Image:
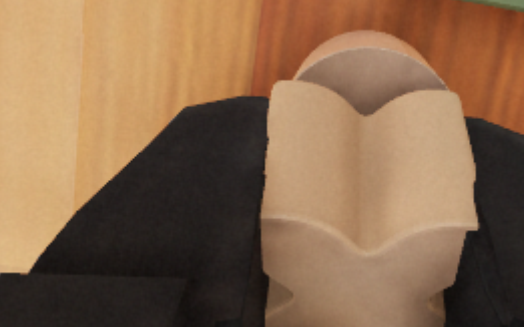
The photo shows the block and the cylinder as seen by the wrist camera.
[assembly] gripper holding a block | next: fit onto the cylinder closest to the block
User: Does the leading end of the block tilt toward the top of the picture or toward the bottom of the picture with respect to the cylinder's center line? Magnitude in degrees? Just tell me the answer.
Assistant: Up, 22.5°
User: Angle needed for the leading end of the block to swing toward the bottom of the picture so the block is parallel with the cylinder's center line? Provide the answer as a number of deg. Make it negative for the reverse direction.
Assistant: 22.5
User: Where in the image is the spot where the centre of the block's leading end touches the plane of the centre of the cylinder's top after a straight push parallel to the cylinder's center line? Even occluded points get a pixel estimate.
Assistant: [361, 147]
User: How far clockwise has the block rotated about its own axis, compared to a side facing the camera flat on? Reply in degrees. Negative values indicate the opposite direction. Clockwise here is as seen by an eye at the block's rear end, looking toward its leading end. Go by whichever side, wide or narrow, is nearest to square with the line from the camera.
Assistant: 4.2
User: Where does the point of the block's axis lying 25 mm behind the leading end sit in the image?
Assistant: [361, 300]
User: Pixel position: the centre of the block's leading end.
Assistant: [361, 158]
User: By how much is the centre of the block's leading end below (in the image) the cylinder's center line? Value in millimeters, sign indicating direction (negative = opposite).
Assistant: 1
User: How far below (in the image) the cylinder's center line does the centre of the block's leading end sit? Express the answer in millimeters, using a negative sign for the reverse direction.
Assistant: 1
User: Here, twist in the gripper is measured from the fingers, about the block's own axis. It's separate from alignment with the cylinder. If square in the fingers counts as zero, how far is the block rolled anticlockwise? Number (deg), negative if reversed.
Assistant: -0.3
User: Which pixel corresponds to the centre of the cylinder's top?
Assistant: [368, 144]
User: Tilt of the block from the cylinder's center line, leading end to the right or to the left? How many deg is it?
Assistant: Right, 0.8°
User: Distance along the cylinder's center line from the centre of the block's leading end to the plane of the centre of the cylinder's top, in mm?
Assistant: Unclear when looking along the axis: about 0 to 9 mm. A side view would settle it.
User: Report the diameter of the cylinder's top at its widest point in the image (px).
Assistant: 195 px
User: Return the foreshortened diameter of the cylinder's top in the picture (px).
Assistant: 186 px
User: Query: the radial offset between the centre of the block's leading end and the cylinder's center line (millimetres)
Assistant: 1 mm
